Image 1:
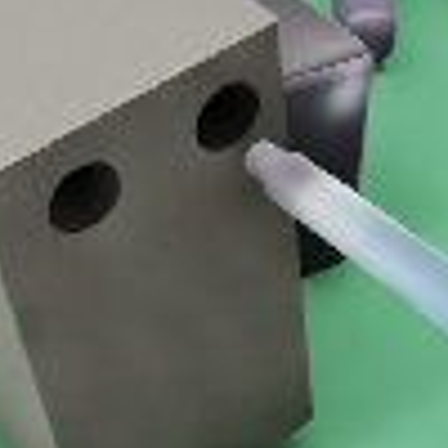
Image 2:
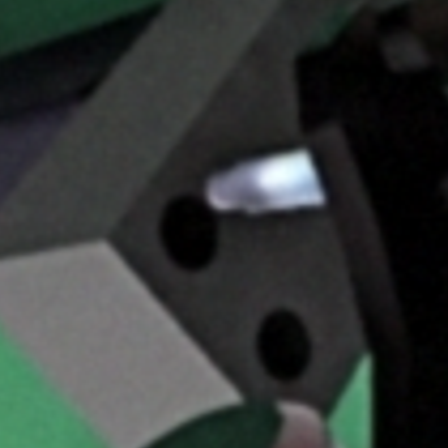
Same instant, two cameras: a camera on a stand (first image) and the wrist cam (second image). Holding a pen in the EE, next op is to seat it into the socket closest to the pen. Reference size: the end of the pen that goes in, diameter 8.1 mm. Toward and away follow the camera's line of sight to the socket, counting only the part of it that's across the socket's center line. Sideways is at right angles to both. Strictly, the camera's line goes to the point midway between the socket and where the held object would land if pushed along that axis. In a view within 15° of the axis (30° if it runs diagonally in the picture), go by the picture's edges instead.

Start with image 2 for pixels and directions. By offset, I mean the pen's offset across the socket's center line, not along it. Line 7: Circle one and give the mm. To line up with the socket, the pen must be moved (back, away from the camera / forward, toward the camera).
Forward, toward the camera, 4.5 mm
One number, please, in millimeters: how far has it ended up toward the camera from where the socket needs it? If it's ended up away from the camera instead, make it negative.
-4.5 mm
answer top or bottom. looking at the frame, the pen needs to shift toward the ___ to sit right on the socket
bottom
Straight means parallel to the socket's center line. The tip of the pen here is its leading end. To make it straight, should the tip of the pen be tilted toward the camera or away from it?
The tip should be tilted 5° toward the camera.
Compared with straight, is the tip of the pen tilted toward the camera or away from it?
The tip is tilted 5° away from the camera.
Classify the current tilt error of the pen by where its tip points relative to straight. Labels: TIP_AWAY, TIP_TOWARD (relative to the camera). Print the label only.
TIP_AWAY
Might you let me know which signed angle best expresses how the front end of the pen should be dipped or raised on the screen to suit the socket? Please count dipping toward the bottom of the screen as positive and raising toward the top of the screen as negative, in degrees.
+3°
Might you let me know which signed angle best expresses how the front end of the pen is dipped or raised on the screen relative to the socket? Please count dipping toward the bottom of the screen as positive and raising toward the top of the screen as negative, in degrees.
-3°
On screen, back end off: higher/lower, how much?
Lower, 3°
